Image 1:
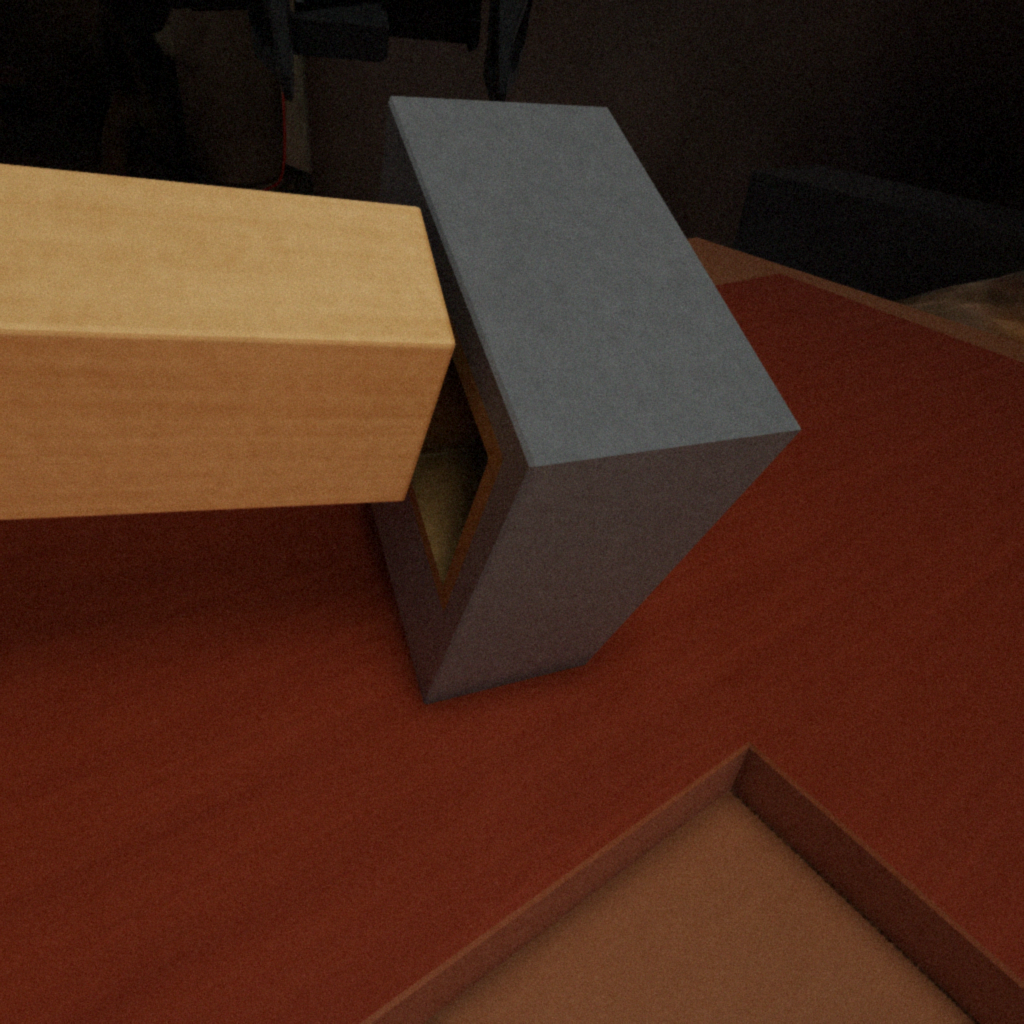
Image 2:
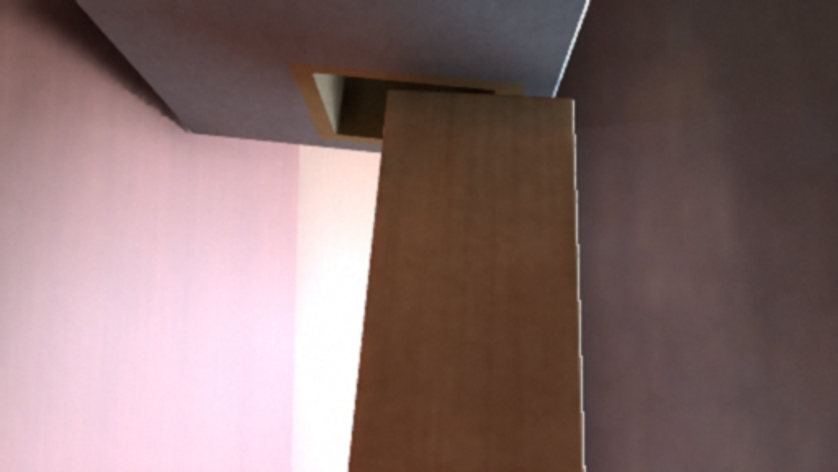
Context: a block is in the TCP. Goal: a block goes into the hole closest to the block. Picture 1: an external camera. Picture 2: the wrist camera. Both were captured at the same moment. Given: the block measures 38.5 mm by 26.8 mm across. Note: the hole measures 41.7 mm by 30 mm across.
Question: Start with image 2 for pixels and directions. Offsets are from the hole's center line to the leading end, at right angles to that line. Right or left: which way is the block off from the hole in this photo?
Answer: It's off to the right.

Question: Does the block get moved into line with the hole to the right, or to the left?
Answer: left

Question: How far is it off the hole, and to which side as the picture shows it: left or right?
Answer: 15.9 mm to the right

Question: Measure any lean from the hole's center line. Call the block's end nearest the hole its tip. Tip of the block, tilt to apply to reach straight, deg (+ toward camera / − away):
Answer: 5°

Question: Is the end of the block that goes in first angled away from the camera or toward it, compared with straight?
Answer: away

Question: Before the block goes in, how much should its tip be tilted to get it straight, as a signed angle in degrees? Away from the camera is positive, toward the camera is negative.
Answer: -5°

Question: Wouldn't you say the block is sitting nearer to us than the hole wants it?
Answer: Yes

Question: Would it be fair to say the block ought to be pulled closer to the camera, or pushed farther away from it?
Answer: pushed

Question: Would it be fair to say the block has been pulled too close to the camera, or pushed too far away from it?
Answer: pulled

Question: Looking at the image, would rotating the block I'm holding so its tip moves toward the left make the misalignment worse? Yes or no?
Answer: Yes
